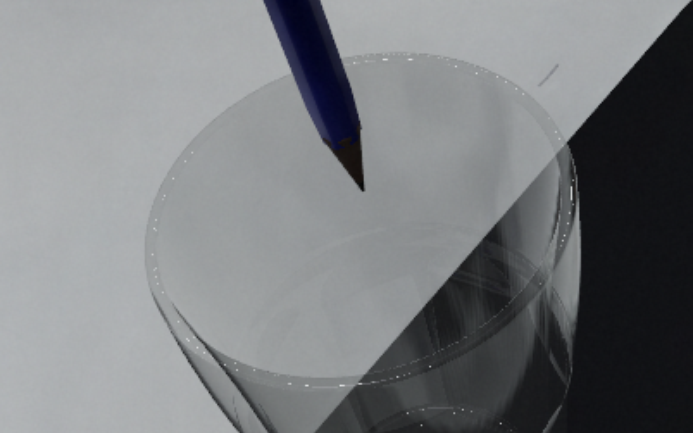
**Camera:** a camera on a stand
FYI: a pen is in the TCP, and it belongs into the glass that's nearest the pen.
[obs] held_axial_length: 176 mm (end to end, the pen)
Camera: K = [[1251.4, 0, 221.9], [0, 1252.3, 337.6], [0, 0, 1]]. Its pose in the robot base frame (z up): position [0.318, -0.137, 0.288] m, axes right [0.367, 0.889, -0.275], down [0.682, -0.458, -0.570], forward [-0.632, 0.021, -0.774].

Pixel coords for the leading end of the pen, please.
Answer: (363, 191)
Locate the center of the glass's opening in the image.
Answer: (350, 203)
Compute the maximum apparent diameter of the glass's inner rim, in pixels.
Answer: 416
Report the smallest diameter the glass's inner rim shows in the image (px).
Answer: 304
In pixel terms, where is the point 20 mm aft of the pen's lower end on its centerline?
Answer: (334, 113)
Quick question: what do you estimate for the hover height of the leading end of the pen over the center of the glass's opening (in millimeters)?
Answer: 2
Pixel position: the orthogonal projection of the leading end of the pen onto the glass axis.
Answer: (348, 197)
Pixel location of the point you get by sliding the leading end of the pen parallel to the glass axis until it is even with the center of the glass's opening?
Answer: (365, 198)
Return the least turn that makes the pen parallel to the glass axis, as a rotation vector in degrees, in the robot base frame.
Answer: [-3, 0, 0]
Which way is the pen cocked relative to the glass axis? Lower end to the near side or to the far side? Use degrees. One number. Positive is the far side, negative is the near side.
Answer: 0
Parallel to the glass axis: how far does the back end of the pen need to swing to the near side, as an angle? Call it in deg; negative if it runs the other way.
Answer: 0
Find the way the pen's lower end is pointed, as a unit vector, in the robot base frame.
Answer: [0.01, 0.06, -1.00]
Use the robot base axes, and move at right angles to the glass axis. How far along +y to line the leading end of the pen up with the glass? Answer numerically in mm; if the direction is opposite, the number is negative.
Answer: -3
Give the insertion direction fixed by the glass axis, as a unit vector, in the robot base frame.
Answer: [0.00, 0.00, -1.00]
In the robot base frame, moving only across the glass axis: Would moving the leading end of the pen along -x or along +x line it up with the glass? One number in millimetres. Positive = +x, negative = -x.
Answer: 0
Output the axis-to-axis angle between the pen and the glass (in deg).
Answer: 3
